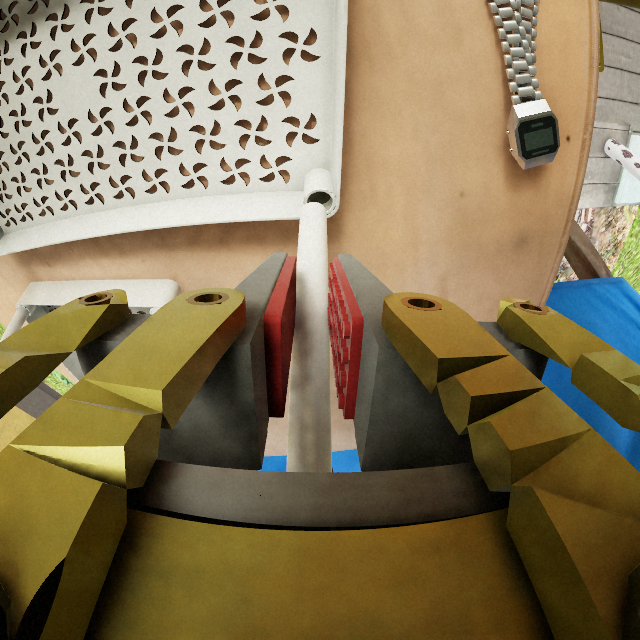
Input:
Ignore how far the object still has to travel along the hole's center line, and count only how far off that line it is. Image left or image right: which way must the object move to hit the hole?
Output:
Image right

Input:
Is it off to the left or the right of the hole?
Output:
left

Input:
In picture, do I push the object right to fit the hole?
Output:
Yes

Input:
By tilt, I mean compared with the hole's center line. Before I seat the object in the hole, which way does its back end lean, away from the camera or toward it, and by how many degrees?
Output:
Away from the camera, by 2.9 degrees.

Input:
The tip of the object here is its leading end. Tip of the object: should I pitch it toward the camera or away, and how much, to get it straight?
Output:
Away, 2.9°

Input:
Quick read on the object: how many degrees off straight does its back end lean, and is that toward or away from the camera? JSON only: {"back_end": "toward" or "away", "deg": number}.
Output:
{"back_end": "away", "deg": 2.9}
